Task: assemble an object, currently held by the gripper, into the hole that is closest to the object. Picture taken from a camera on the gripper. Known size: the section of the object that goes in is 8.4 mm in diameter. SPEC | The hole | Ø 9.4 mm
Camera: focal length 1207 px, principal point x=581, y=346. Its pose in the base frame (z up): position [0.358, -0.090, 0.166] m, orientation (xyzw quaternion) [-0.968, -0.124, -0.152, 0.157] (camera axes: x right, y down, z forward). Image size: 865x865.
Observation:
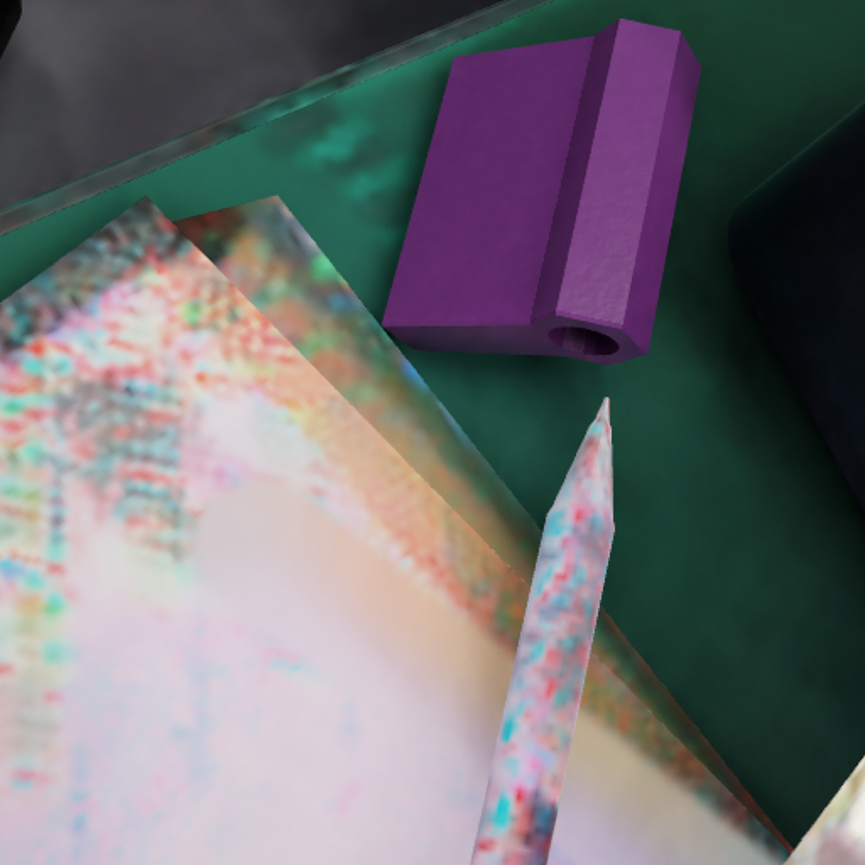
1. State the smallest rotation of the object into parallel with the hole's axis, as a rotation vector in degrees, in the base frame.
[-1, 0, 0]

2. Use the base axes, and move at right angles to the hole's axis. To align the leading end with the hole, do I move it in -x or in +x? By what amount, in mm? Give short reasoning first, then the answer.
Move right ≈ -4.4 mm, along [0.96, 0.00, 0.29]
Move away from the camera ≈ 2.7 mm, along [0.29, 0.00, -0.96]
x: -4.4 × 0.96 + 2.7 × 0.29 = -3.4 mm
=> -x, 3.4 mm

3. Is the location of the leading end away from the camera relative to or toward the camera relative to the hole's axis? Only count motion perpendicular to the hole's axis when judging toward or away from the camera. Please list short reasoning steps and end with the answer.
Leading end at x=606, y=398, hole at x=583, y=341
Gap along the axis ≈ 7.9 mm
Pushed straight in, it lands at x=618, y=340
Its miss has a component of 7.4 px toward the camera
Scale that way ≈ 2.7 px/mm
Offset = 7.4 / 2.7 = 2.7 mm
=> toward

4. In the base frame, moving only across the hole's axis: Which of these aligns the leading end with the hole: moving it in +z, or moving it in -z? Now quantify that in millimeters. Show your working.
Move right ≈ -4.4 mm, along [0.96, 0.00, 0.29]
Move away from the camera ≈ 2.7 mm, along [0.29, 0.00, -0.96]
z: -4.4 × 0.29 + 2.7 × -0.96 = -3.9 mm
=> -z, 3.9 mm

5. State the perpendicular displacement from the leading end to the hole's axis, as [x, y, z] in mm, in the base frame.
[-3.4, 0.0, -3.9]

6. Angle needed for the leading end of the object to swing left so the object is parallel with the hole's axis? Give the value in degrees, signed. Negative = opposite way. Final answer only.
0

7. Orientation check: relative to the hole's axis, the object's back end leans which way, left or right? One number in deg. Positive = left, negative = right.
0

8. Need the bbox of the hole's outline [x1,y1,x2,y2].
[548, 326, 619, 355]

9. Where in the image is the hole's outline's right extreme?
x=619, y=348

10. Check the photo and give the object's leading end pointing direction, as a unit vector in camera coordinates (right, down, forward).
[0.20, -0.92, 0.33]

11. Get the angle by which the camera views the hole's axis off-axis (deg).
70 degrees
